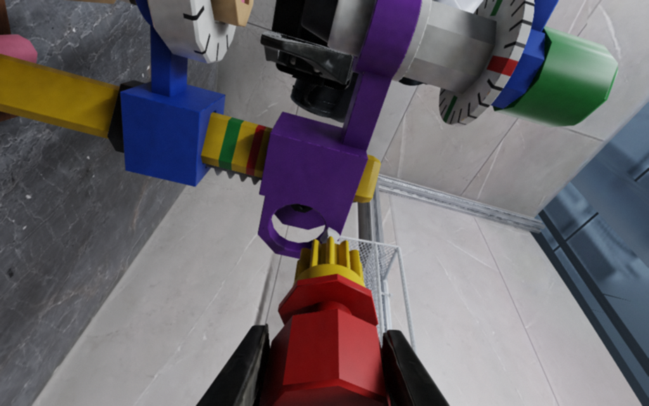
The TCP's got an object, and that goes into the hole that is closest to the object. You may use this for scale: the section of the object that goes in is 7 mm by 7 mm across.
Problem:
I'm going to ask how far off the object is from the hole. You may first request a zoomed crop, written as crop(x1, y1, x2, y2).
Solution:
crop(260, 160, 390, 290)
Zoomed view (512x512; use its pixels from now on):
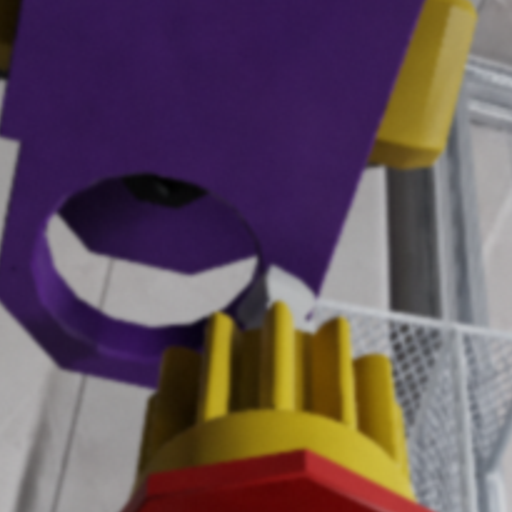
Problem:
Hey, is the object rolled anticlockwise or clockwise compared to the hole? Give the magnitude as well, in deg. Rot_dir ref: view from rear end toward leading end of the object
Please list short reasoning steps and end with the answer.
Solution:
Across its leading end, its midline runs from (257, 274) to (295, 294)
Matched to the hole, that would run from (261, 270) to (291, 297)
So it's rolled about 15° anticlockwise
Answer: 15 deg anticlockwise
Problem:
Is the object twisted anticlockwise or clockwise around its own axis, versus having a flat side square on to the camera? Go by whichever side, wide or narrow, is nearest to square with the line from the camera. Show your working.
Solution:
Across its leading end, its midline runs from (257, 274) to (295, 294)
Square to the camera, that would run from (254, 283) to (298, 284)
So it's rolled about 31° clockwise
Answer: Clockwise
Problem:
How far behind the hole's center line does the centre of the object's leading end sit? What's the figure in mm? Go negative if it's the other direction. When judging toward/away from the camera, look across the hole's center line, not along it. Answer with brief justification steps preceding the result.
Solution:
Leading end at (276, 284), hole at (167, 162)
Gap along the axis ≈ 33.4 mm
Pushed straight in, it lands at (279, 150)
Its miss has a component of 23.2 px toward the viewer
Scale that way ≈ 5.91 px/mm
Offset = 23.2 / 5.91 = 3.9 mm
Answer: -3.9
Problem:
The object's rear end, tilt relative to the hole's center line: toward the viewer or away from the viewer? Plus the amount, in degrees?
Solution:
1 deg toward
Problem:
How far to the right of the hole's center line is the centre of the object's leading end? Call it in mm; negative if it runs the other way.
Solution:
16.1
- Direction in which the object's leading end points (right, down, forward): [0.03, -0.48, 0.87]
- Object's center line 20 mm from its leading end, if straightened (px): (274, 391)
